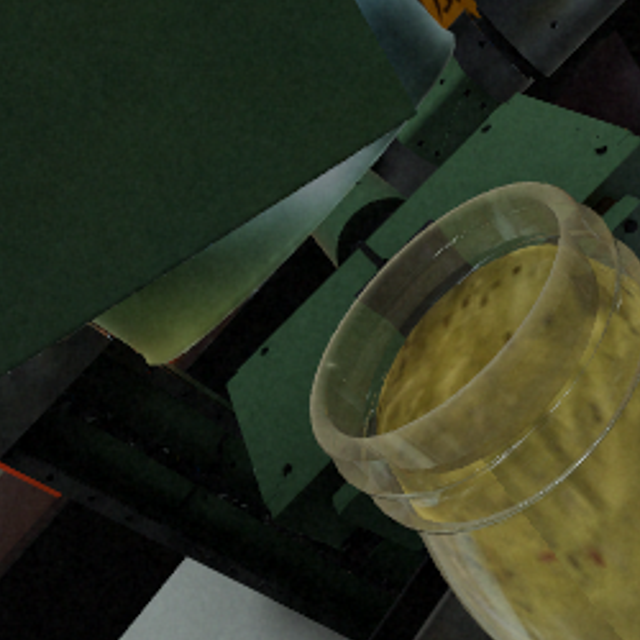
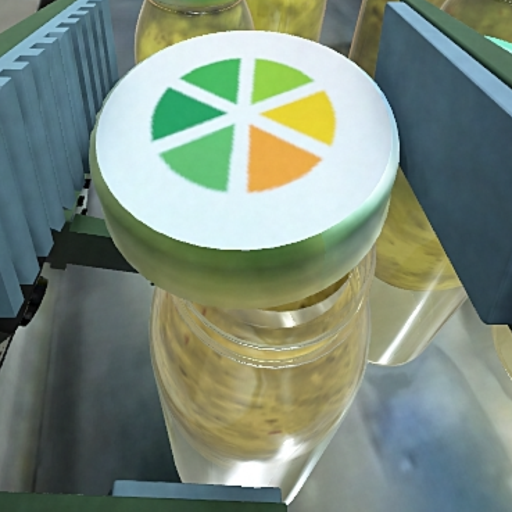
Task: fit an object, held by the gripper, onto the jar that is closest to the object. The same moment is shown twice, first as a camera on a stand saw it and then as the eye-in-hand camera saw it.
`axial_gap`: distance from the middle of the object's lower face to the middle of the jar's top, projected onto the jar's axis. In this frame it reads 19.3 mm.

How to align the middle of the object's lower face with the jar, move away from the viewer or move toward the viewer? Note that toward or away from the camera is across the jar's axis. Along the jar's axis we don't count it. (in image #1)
toward

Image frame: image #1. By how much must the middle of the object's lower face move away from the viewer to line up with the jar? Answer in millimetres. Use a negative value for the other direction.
-7.1

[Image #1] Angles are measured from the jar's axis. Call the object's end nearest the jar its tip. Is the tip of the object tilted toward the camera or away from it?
toward

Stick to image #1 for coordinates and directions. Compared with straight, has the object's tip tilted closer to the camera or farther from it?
Closer to the camera.

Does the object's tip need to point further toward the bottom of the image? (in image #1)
Yes

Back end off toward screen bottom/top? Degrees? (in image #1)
Toward screen bottom, 2°

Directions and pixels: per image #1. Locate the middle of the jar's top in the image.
(429, 301)

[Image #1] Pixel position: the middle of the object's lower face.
(304, 193)

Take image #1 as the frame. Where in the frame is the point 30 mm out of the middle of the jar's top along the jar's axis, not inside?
(242, 124)

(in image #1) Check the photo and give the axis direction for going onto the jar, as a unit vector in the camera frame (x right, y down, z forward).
[0.62, 0.64, 0.45]

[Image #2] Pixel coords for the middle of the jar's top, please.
(273, 216)

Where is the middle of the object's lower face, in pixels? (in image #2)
(245, 160)

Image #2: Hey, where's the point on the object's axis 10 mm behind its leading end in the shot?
(244, 123)

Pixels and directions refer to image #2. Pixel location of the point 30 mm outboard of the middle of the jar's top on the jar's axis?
(289, 116)

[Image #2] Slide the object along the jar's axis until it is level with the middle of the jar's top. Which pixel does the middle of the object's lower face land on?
(241, 220)

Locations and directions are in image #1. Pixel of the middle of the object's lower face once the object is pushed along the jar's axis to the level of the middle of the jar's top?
(408, 291)
